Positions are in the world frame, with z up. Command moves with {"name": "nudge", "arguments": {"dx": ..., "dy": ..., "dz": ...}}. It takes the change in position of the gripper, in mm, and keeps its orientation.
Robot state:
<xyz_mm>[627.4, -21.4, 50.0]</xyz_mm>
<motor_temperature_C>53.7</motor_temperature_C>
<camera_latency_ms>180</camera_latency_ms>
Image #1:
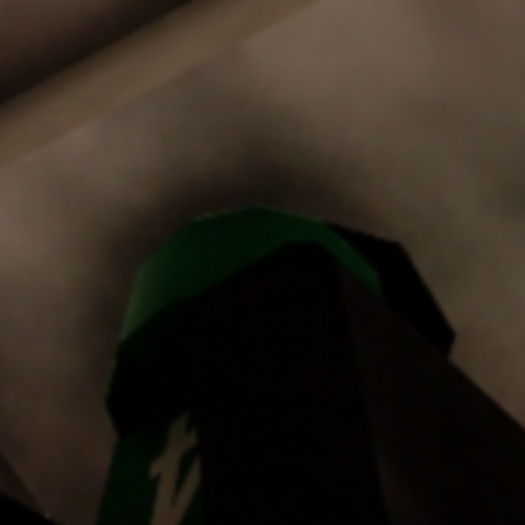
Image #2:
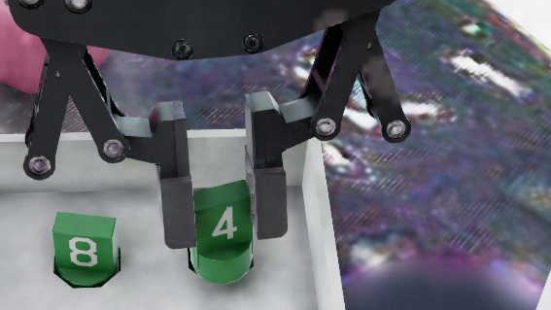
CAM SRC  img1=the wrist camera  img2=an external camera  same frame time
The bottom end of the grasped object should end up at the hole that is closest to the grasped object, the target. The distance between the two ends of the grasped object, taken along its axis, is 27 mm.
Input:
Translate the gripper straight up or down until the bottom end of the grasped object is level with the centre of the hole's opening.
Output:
{"name": "nudge", "arguments": {"dx": 0.0, "dy": 0.0, "dz": -3.3}}
